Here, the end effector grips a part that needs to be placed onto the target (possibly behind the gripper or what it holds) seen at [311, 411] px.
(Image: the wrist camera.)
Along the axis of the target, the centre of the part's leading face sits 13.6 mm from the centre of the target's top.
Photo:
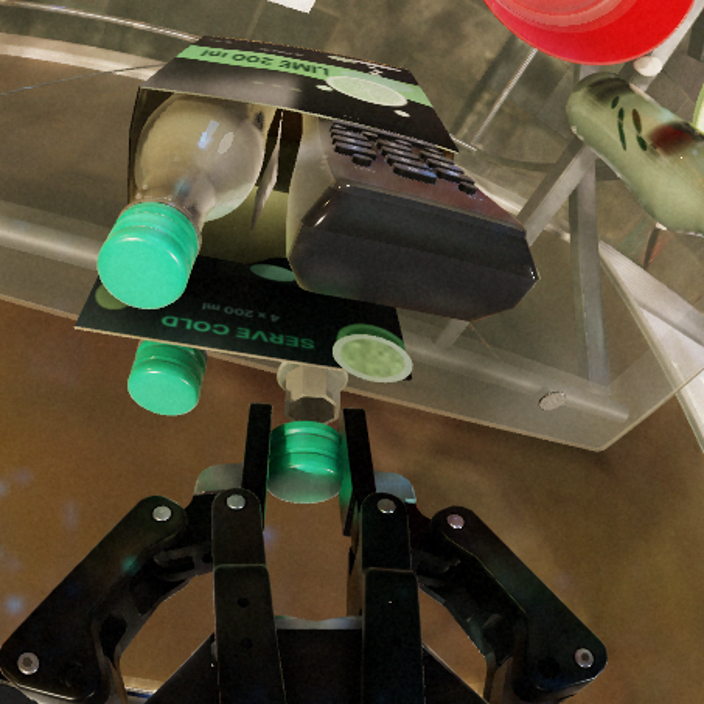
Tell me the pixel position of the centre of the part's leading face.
[304, 442]
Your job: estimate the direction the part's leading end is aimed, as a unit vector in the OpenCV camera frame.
[-0.06, -0.73, 0.68]
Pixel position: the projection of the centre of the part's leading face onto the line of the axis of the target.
[311, 444]
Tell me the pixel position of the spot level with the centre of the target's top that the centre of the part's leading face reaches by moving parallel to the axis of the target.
[305, 409]
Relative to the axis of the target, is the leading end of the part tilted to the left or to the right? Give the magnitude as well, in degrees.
1° left
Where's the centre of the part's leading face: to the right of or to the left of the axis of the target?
left
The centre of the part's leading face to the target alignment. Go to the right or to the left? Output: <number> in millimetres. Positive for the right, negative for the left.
2.4
